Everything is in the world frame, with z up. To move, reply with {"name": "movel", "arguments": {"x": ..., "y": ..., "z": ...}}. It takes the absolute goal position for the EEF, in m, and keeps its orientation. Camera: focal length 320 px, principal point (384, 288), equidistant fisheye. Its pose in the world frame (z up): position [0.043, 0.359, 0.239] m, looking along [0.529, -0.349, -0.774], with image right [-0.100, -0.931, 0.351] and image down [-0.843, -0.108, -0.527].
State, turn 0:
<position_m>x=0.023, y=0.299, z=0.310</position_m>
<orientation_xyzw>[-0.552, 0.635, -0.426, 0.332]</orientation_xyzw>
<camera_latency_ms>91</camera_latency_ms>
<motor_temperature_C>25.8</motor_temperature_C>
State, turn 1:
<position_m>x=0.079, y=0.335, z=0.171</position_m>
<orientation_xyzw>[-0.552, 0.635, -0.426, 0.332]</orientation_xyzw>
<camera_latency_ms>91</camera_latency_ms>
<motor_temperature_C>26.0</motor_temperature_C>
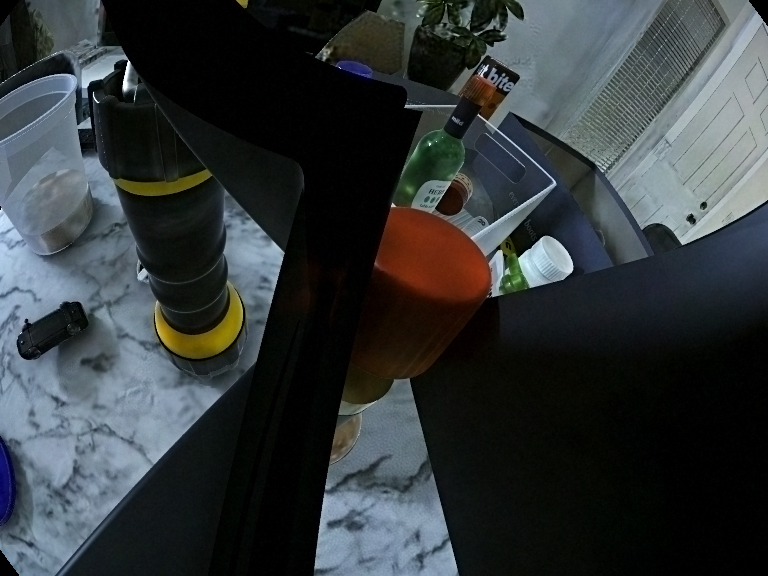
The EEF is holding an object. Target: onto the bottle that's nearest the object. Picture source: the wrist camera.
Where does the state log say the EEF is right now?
x=0.079, y=0.335, z=0.171
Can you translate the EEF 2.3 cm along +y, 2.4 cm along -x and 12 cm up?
{"name": "movel", "arguments": {"x": 0.055, "y": 0.358, "z": 0.291}}
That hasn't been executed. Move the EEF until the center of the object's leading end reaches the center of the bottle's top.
{"name": "movel", "arguments": {"x": 0.078, "y": 0.336, "z": 0.152}}
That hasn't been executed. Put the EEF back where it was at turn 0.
{"name": "movel", "arguments": {"x": 0.023, "y": 0.299, "z": 0.310}}
